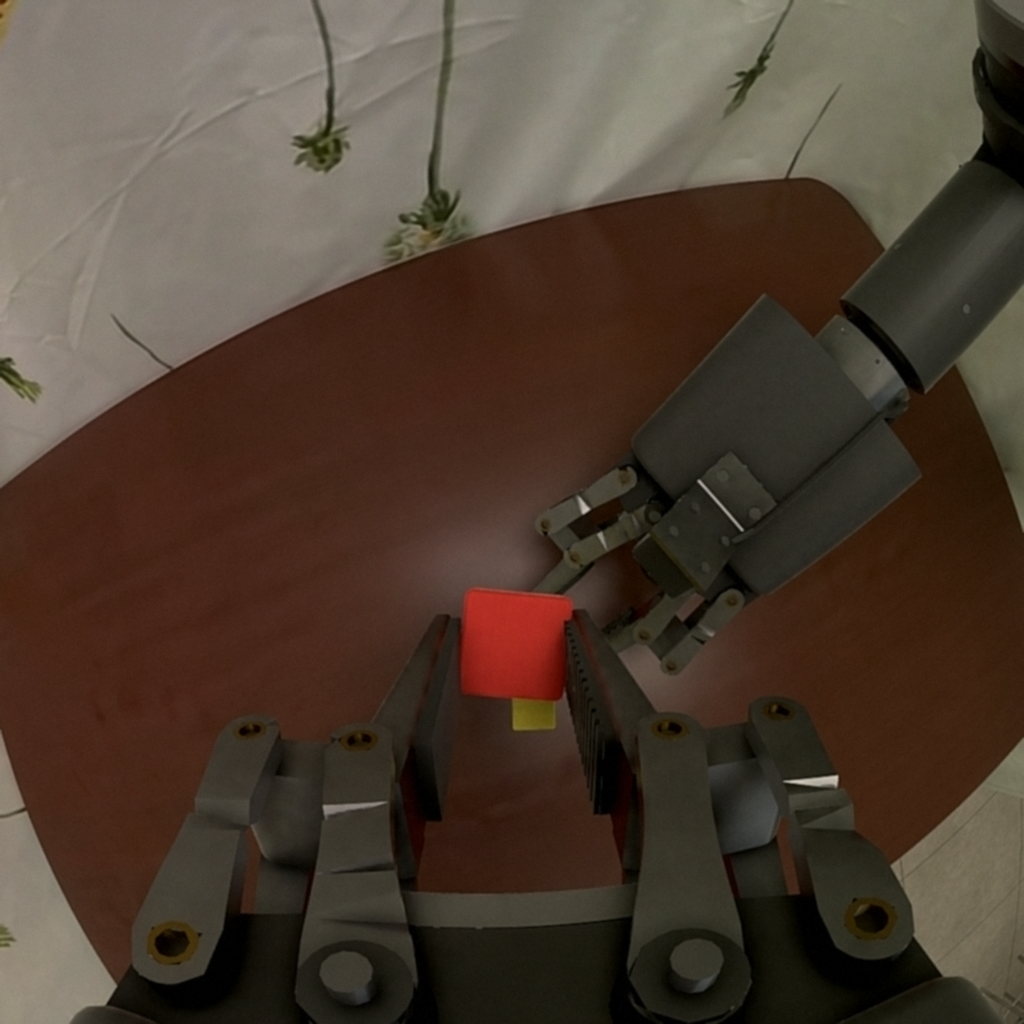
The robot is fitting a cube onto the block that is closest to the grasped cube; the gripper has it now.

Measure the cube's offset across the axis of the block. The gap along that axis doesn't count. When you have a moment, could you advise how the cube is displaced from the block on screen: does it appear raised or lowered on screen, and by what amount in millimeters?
Raised, 15 mm
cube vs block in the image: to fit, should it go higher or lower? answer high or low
low
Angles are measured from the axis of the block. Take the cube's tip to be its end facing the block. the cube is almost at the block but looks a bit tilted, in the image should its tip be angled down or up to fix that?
its tip should be angled down.
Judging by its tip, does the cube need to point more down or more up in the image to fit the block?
down
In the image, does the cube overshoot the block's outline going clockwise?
Yes.
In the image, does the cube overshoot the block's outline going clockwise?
Yes.
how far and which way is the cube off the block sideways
6 mm left
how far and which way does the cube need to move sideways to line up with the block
6 mm right
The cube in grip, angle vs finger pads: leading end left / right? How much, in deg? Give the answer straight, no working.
0°
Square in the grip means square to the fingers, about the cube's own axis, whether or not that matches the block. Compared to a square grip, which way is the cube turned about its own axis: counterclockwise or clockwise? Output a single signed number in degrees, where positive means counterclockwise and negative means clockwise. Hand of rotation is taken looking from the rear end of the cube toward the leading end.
-7
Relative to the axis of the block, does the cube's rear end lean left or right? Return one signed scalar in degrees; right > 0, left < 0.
1
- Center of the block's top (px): (533, 687)
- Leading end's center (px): (514, 640)
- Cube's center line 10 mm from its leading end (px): (514, 644)
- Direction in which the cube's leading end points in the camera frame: [0.00, 0.13, 0.99]
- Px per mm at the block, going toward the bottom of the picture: 3.1
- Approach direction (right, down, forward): [0.01, 0.19, 0.98]
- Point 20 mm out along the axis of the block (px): (535, 698)
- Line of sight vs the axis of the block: 9°
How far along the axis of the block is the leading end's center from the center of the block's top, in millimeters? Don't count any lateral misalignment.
Hard to tell from nearly end-on: probably 0 to 14 mm. A side view would settle it.
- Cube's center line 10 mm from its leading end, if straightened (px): (514, 642)
